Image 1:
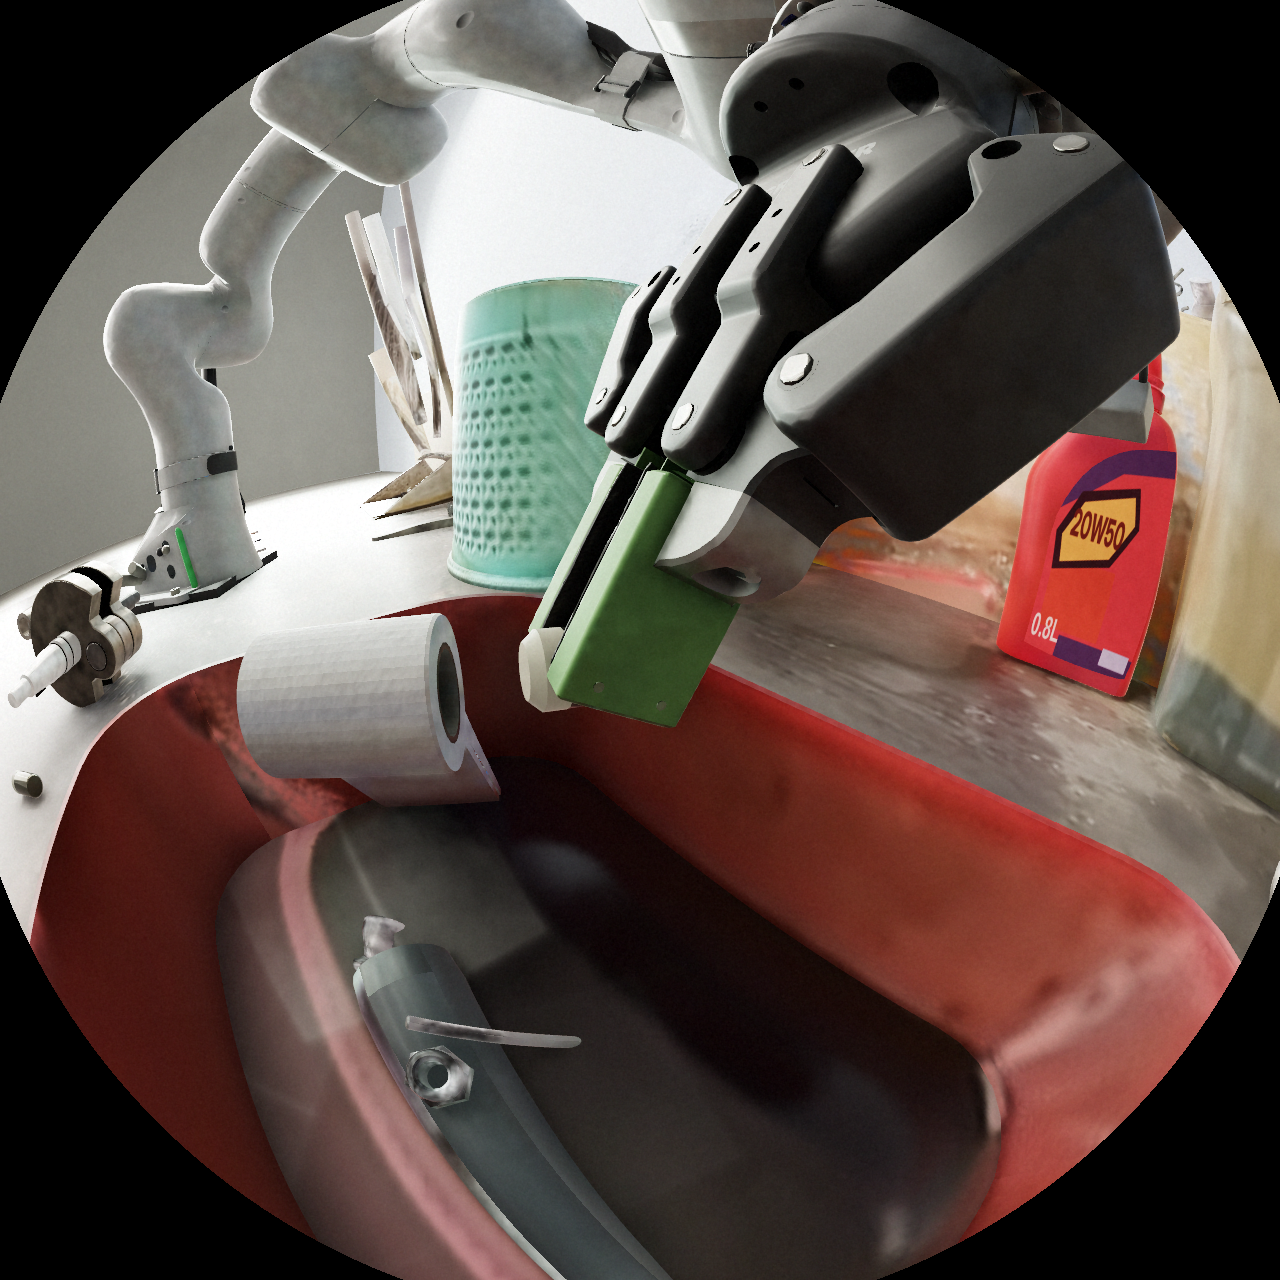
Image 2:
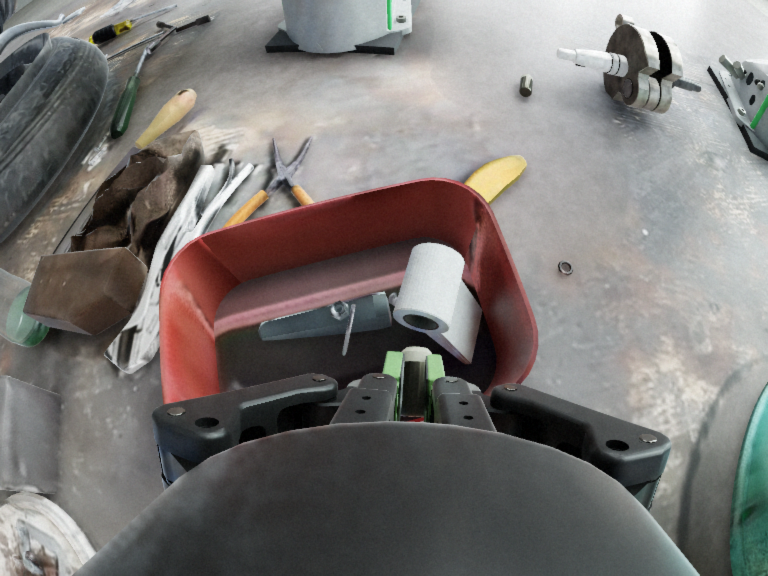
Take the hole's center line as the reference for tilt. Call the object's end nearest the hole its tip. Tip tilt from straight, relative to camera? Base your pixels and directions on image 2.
5° toward the camera.
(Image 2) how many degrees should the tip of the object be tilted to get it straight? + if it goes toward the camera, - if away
-5°
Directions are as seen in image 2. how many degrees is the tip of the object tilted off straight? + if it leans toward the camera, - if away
+5°
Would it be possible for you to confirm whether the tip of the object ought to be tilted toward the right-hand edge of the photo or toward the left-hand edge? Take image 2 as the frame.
It ought to be tilted toward the right-hand edge.
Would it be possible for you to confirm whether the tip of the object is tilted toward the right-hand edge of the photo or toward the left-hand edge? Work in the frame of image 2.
It is tilted toward the left-hand edge.
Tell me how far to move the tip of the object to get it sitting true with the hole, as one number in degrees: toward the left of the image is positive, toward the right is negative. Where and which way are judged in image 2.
-12°
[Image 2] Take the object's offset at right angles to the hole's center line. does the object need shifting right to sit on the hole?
no
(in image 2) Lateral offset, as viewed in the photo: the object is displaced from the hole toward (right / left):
Right
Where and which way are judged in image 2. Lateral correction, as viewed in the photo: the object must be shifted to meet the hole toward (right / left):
Left
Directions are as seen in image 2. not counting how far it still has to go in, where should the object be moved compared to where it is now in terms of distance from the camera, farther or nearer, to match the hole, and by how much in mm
farther, 2 mm
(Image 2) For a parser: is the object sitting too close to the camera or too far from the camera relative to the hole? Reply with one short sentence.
It is too close to the camera.
